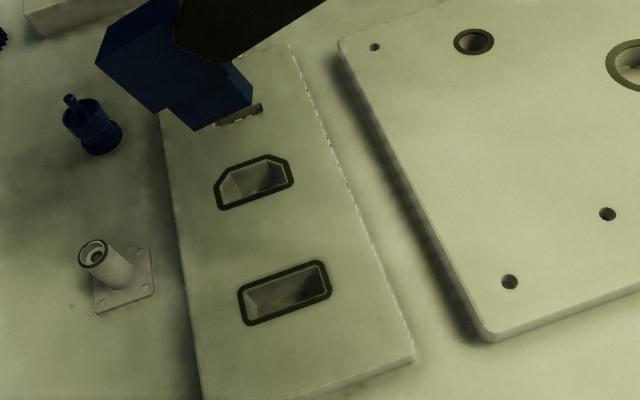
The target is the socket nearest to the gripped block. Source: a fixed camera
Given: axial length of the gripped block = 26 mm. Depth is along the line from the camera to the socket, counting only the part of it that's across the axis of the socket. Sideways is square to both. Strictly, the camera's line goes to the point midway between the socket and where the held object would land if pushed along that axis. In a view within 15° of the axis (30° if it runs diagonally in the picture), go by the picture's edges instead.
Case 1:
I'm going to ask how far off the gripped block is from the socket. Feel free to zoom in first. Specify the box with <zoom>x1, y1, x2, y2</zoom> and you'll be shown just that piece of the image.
<zoom>90, 0, 390, 300</zoom>
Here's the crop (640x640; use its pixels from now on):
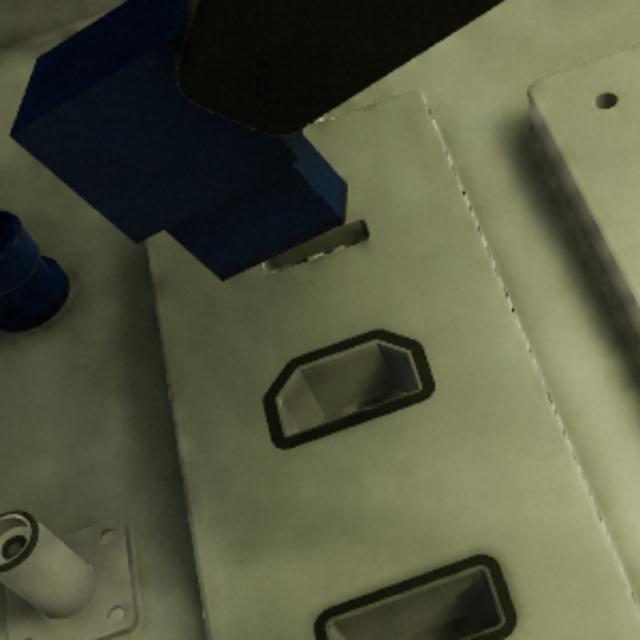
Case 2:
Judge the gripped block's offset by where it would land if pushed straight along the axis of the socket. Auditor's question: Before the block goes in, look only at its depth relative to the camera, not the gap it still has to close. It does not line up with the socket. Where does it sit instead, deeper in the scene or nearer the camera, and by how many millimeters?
Nearer the camera, 4 mm
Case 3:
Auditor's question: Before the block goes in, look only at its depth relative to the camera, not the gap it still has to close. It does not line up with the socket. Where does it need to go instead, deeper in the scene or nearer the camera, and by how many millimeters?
Deeper in the scene, 4 mm
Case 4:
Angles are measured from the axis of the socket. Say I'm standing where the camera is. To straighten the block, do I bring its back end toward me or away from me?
Toward
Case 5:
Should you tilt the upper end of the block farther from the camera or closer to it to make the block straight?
closer
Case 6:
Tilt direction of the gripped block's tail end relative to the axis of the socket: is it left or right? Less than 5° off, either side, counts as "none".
left
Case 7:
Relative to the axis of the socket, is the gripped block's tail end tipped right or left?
left
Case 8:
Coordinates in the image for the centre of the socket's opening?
[344, 382]
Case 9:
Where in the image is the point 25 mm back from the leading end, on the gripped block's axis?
[113, 55]
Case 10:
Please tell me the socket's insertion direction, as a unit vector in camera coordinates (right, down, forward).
[0.17, 0.53, 0.83]
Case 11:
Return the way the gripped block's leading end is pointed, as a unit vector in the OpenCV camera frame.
[0.49, 0.50, 0.71]
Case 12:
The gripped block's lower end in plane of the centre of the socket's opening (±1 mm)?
no
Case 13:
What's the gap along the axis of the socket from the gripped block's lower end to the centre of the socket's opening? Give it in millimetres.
33 mm
